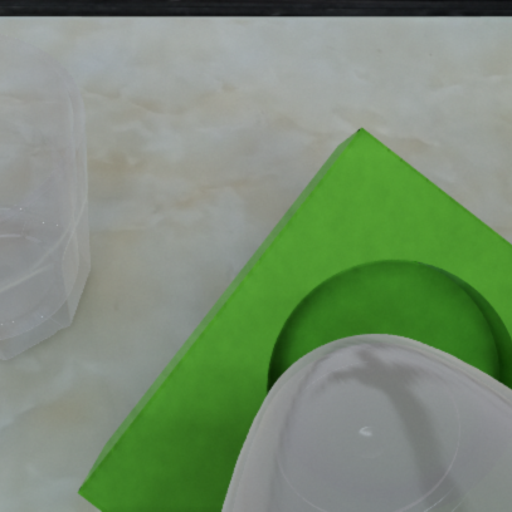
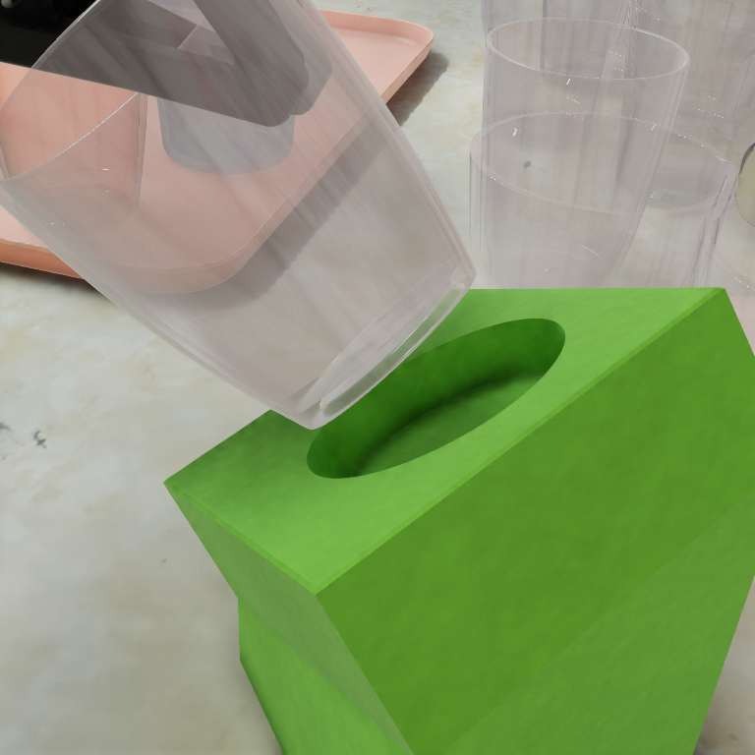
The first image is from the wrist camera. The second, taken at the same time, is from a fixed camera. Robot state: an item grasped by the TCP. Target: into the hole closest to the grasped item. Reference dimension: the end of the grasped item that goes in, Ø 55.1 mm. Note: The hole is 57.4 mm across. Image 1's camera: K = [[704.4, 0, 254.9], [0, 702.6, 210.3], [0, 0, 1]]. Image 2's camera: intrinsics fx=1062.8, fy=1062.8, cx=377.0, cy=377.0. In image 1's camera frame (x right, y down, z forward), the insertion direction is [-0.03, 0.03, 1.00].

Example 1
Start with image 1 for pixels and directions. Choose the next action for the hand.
Swing the item's back end 16° toward the top of the picture, pivoting on its leading end. Shift the item 7.9 mm right and 8.2 mm toward the top of the picture. Then push it straight in.
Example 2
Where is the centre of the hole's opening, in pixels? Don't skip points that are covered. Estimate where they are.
(394, 387)
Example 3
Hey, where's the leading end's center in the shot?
(367, 436)
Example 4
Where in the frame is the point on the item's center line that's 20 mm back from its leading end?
(389, 497)
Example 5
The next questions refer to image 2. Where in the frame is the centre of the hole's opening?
(432, 393)
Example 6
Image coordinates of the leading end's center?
(392, 350)
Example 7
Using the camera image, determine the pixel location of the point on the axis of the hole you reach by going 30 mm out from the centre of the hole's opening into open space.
(361, 263)
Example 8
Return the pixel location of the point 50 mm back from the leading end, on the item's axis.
(223, 171)
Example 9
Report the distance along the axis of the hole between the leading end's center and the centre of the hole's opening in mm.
8.8 mm
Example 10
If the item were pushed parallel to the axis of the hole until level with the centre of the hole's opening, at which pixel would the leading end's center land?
(412, 385)
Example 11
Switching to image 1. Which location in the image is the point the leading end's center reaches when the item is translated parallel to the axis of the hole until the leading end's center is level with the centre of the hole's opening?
(359, 424)
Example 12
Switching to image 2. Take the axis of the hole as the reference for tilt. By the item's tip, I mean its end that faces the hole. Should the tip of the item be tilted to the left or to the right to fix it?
The tip should be tilted to the left.
